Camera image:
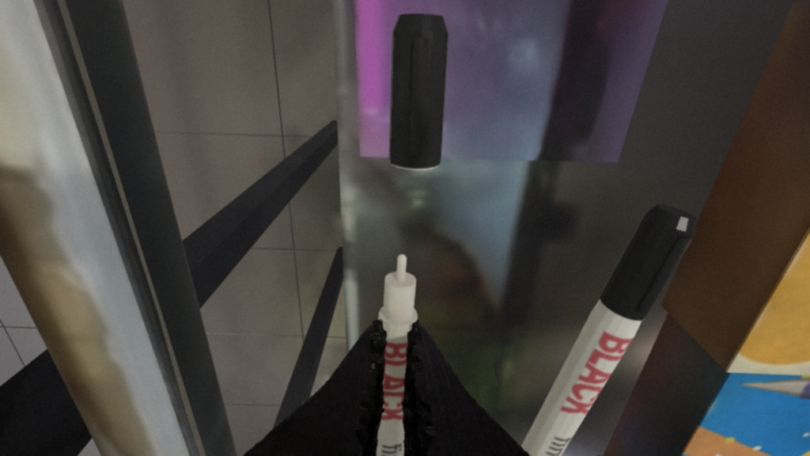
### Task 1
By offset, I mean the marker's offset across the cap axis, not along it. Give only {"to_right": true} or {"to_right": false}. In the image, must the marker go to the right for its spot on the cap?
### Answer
{"to_right": true}
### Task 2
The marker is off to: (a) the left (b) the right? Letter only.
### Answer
a
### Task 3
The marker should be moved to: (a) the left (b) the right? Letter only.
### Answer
b
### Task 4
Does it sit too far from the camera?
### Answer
Yes.
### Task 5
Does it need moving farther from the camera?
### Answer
No.
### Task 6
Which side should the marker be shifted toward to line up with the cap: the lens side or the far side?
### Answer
the lens side
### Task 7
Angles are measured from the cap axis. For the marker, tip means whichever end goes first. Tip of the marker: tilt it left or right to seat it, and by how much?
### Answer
Left by 2°
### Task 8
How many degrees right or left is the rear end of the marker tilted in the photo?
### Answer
2° left.
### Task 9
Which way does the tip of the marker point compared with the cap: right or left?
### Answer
Right
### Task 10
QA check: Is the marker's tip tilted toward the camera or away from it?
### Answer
The tip is tilted 2° away from the camera.
